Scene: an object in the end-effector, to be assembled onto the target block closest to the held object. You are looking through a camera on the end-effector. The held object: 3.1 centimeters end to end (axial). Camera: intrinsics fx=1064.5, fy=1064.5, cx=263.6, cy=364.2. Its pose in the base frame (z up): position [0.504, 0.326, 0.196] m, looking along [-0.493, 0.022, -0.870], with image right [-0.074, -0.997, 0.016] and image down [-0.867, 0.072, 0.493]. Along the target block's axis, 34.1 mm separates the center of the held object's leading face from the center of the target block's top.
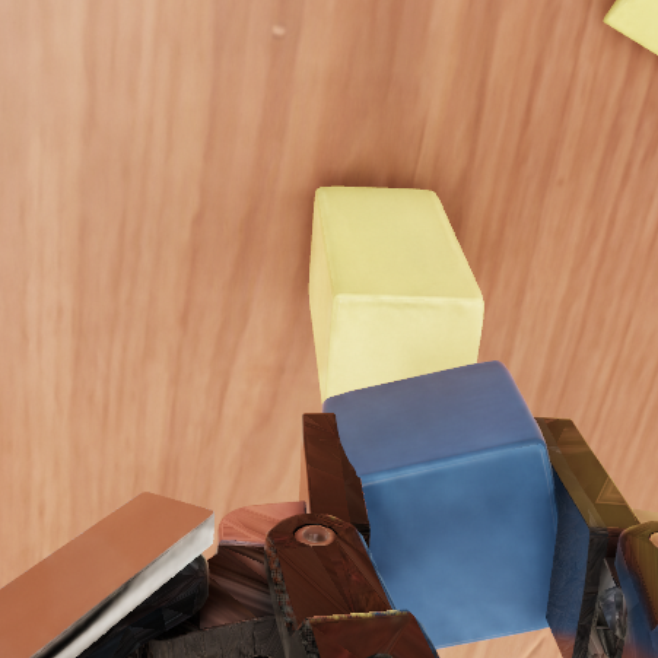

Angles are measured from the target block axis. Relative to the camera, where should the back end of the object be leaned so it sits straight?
Away from the camera
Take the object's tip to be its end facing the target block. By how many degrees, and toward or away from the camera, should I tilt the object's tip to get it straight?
8 degrees, toward the camera.
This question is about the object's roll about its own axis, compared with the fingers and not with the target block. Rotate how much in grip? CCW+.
-15°
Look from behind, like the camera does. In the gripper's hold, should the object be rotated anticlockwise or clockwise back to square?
It should be rotated clockwise by 15 degrees.
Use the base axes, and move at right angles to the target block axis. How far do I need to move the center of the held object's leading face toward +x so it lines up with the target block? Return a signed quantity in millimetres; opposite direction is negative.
-2.3
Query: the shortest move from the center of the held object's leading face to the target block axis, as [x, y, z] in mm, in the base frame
[-2.3, -0.6, 0.0]
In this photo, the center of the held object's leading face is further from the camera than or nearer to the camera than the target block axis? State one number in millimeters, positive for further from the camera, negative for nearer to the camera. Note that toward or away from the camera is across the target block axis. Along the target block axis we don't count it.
-2.4
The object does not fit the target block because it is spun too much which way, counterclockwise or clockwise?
counterclockwise
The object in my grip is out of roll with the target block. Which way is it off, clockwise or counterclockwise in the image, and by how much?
Counterclockwise, by 16°.
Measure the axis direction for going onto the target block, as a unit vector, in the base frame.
[0.00, 0.00, -1.00]
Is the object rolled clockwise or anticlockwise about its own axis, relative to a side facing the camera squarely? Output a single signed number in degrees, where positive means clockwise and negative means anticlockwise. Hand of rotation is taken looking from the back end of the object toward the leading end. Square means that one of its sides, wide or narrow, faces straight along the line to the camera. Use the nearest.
+4
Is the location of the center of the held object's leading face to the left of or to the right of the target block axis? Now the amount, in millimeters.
Left, 0.1 mm
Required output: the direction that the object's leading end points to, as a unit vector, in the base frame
[-0.13, -0.02, -0.99]
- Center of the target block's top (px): (403, 366)
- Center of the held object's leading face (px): (425, 456)
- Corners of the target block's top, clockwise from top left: (333, 295), (488, 300), (467, 431), (322, 427)
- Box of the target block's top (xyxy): [322, 295, 488, 431]
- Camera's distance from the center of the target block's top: 20.8 cm
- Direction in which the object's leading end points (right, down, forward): [0.01, -0.38, 0.93]
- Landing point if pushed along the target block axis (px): (399, 355)
